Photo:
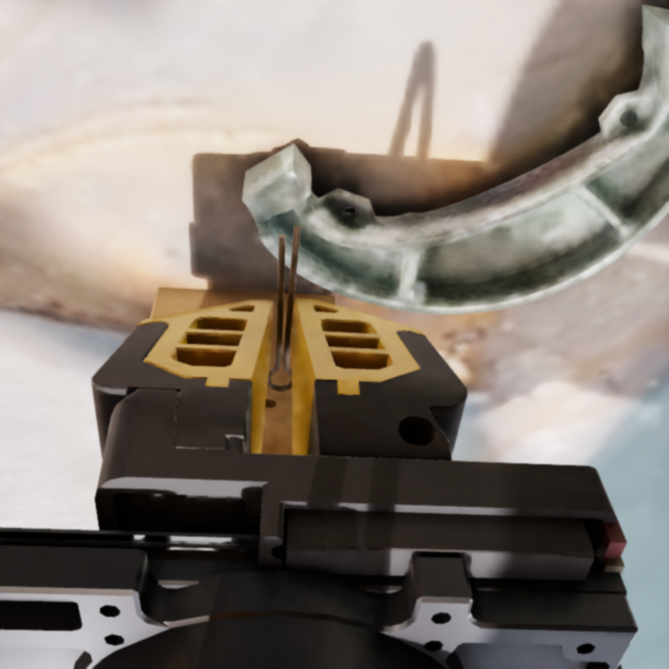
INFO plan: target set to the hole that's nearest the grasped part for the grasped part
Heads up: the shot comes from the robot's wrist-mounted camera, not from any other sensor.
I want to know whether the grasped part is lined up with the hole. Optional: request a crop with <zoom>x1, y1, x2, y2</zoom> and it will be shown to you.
<zoom>200, 310, 330, 440</zoom>
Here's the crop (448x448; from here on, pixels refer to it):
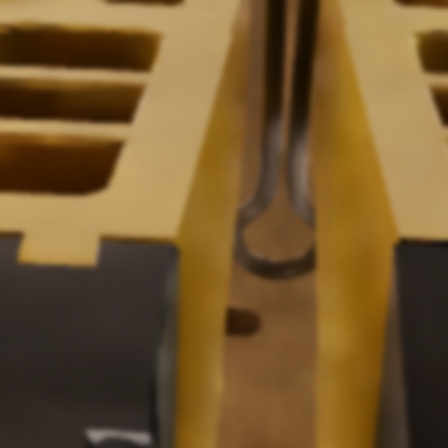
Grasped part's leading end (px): (276, 277)
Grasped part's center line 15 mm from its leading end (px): (285, 122)
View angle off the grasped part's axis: 48°
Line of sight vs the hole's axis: 46°
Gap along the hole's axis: 5 mm
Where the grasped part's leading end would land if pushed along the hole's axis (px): (274, 321)
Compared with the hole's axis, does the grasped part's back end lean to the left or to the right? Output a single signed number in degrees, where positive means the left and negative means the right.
0
